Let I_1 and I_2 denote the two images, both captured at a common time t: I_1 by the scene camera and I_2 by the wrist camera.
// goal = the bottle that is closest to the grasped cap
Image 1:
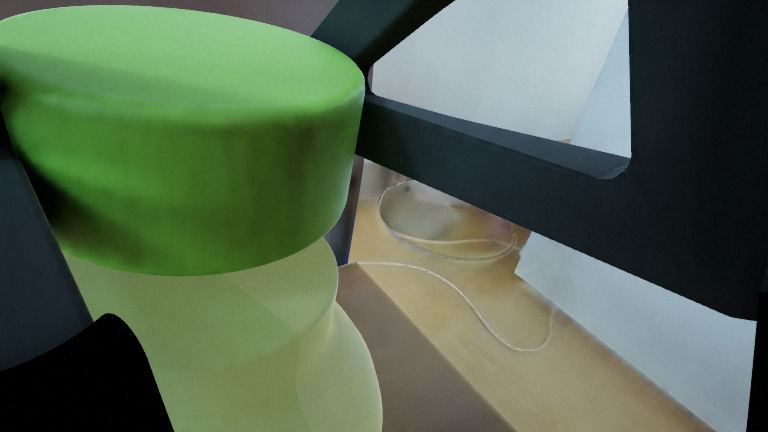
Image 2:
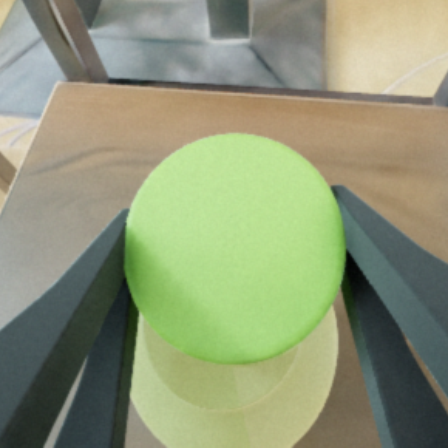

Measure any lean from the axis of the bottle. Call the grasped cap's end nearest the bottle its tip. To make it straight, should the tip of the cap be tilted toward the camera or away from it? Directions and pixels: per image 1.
The tip should be tilted 2.0° toward the camera.
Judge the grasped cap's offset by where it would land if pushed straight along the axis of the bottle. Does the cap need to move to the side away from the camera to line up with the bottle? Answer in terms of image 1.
No
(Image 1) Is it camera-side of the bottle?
No.
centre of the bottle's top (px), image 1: [205, 261]
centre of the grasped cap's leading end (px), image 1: [203, 181]
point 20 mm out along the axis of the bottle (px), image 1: [201, 141]
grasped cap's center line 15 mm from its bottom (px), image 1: [199, 94]
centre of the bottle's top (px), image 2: [221, 310]
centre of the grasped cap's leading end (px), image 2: [237, 255]
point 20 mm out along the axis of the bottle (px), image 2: [215, 295]
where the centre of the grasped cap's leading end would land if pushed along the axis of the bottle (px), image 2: [238, 262]
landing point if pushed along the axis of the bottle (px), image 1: [204, 217]
